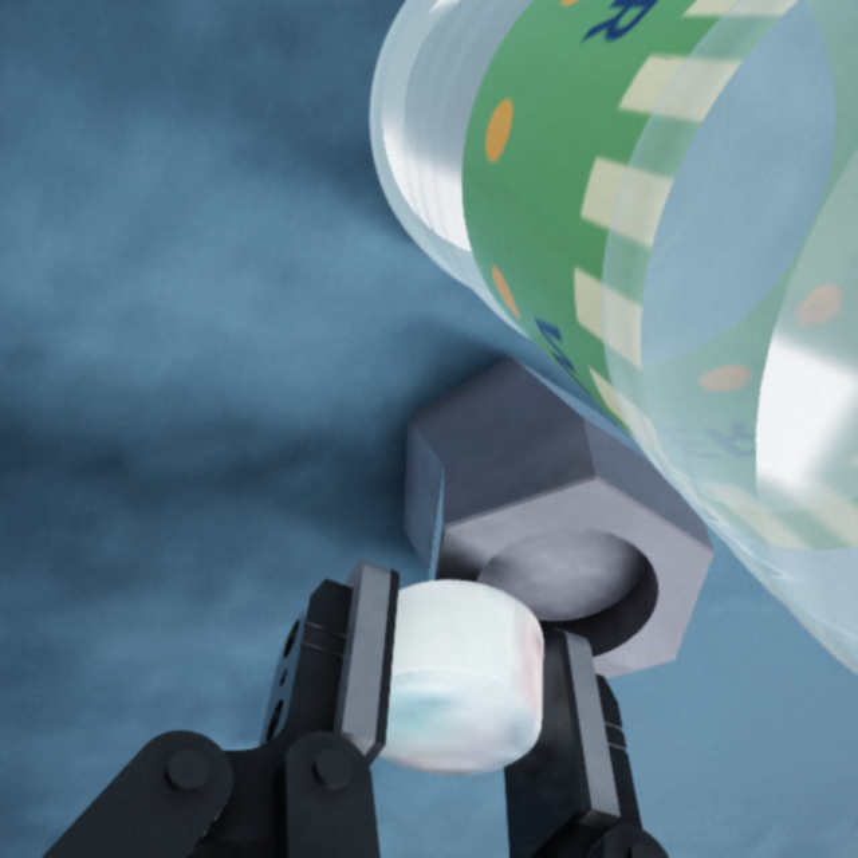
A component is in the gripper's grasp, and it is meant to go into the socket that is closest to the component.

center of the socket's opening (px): [564, 598]
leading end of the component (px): [455, 632]
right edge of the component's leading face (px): [542, 632]
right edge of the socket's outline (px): [658, 592]
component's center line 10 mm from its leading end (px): [451, 680]
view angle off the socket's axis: 45 degrees
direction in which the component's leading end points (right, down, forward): [0.08, -0.65, 0.76]
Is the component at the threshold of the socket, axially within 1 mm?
no
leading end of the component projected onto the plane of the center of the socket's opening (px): [455, 586]
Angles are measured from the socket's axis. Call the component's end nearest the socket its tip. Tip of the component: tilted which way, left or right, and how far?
4° to the right
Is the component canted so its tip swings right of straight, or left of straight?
Right
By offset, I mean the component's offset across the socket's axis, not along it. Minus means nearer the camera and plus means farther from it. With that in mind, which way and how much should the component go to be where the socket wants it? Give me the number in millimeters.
+4.8 mm
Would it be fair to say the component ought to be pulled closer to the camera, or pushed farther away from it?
pushed
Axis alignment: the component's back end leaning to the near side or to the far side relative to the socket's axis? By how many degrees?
7 degrees to the far side
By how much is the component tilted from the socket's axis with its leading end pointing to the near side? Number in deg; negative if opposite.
7
